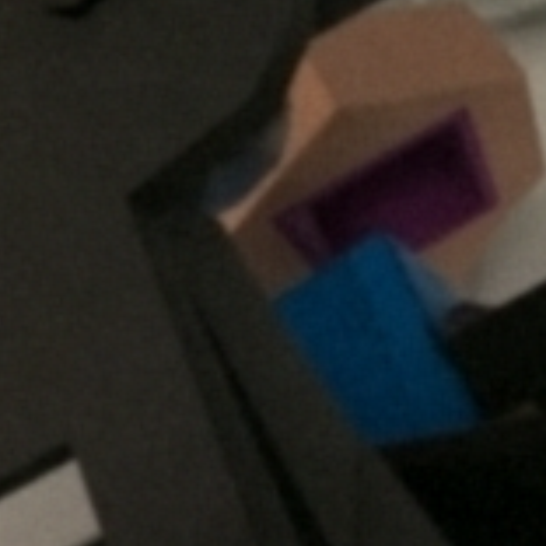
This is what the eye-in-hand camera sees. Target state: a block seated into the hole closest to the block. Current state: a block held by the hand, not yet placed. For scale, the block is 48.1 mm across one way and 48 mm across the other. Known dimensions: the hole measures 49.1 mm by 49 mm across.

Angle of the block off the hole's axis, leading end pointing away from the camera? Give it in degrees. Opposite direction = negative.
-4.9
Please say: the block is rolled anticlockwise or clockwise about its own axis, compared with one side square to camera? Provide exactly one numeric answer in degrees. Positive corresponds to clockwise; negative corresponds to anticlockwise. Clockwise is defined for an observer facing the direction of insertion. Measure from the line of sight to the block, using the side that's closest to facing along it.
-16.7
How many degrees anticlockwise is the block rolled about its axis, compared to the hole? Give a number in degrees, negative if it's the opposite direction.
8.0
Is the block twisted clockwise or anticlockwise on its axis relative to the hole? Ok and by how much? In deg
8.0° anticlockwise
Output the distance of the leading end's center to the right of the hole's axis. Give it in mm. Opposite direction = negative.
-25.4
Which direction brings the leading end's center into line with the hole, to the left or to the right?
Right
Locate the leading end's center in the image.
(336, 305)
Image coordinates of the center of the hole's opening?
(397, 211)
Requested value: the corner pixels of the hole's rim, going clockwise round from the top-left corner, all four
(287, 218), (456, 120), (487, 206), (347, 287)
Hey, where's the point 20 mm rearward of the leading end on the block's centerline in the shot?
(369, 379)
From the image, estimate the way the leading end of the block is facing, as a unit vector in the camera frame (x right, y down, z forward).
[-0.40, -0.72, 0.57]
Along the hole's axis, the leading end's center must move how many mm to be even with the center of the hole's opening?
19.3 mm
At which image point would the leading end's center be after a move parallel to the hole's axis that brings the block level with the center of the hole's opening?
(308, 244)
